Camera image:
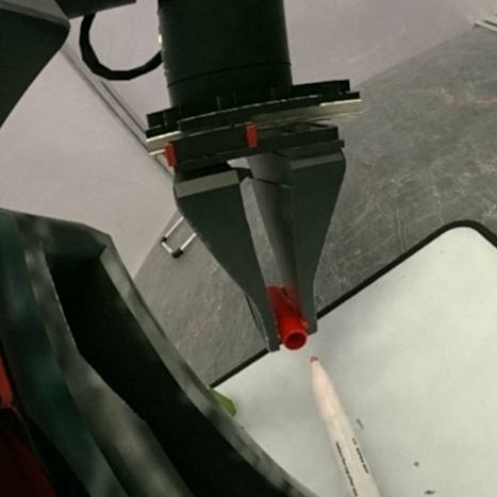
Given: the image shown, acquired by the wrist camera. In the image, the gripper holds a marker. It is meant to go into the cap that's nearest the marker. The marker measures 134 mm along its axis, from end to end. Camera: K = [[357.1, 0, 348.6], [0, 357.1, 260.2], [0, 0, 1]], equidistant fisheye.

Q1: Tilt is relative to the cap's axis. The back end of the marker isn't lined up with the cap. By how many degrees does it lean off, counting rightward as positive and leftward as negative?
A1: -8°
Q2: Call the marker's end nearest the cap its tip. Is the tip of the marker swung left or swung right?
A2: It's swung right.
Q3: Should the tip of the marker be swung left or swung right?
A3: It should be swung left.
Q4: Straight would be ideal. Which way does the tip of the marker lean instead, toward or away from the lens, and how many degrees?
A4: Toward the lens, 6°
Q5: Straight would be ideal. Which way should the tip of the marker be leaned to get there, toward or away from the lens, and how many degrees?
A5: Away from the lens, 6°
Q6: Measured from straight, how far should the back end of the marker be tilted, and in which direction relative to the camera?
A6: 6°, toward the camera
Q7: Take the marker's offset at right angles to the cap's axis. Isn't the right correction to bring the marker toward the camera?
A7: Yes
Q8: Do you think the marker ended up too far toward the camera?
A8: No
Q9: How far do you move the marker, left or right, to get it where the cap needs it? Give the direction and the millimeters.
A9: 3 mm left
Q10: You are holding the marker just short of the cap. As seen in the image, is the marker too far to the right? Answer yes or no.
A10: Yes
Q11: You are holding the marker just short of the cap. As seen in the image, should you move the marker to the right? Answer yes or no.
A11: No
